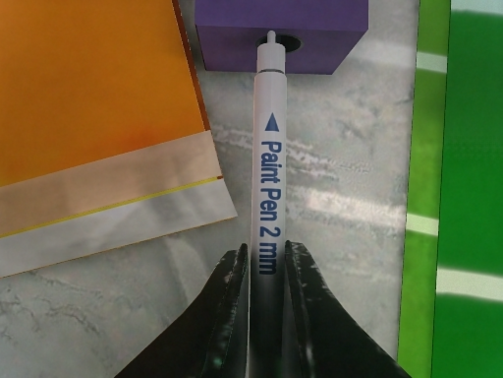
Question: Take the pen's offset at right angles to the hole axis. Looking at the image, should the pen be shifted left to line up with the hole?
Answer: No
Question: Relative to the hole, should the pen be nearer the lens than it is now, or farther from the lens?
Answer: Farther
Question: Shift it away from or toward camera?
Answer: Away
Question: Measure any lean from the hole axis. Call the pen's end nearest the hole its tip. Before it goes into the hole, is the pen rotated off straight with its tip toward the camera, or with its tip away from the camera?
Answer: It's rotated with its tip away from the camera.
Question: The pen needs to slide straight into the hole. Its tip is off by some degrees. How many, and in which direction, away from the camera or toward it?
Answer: 4.8 degrees, away from the camera.
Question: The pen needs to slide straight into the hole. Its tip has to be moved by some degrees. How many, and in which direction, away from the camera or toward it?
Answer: 4.8 degrees, toward the camera.
